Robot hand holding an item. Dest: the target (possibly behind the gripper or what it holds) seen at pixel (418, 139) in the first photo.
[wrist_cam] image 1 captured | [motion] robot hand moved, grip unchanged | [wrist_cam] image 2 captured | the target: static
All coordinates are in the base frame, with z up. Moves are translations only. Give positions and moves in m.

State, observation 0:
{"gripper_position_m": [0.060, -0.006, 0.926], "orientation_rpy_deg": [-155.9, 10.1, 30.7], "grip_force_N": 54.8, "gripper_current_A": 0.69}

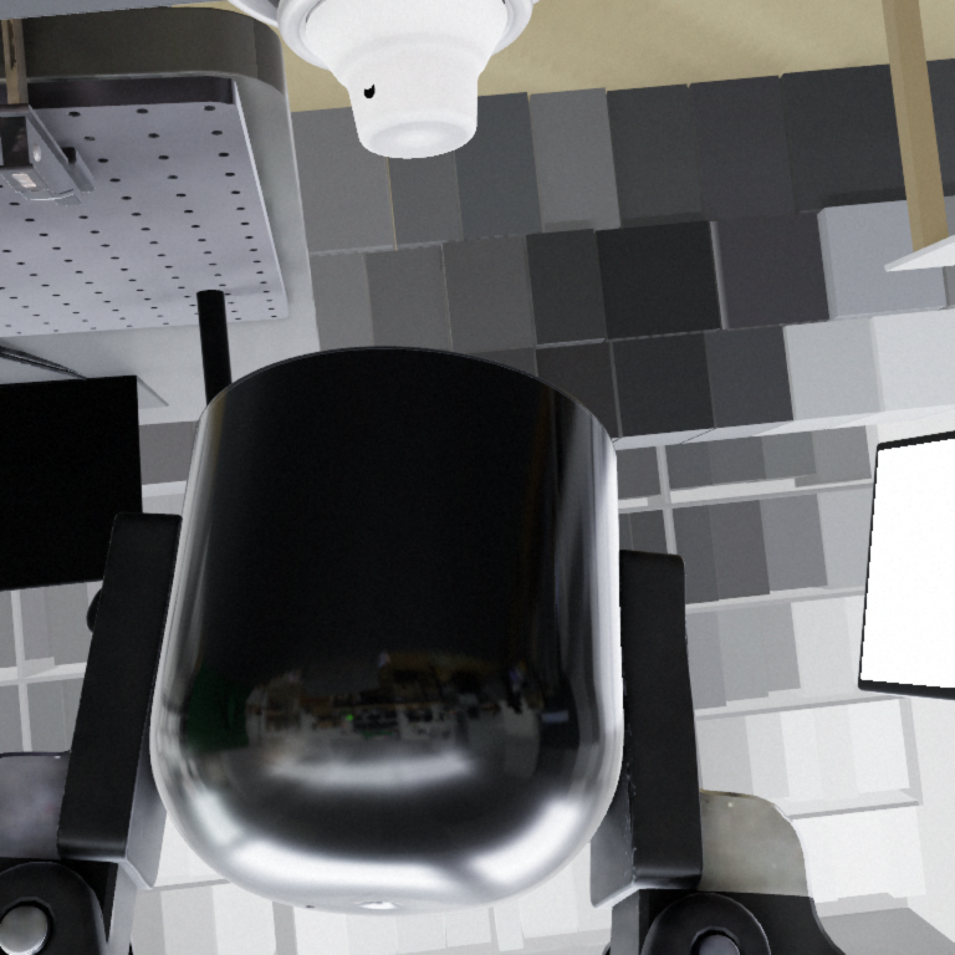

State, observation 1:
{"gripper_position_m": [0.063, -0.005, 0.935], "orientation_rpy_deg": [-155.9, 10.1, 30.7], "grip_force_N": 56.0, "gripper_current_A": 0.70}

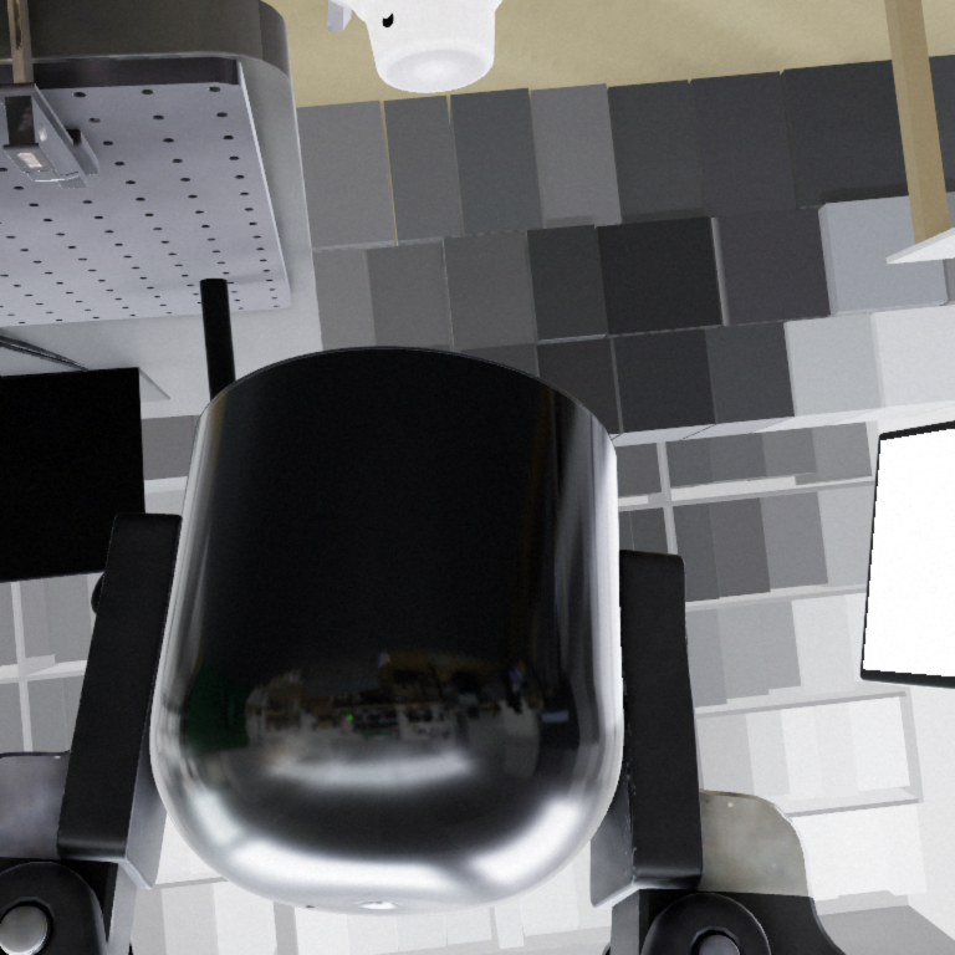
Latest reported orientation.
[-155.9, 10.1, 30.7]

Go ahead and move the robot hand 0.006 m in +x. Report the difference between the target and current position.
[0.006, 0.000, 0.000]

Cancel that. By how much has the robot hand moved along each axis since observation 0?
[0.003, 0.001, 0.009]

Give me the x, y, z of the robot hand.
[0.063, -0.005, 0.935]
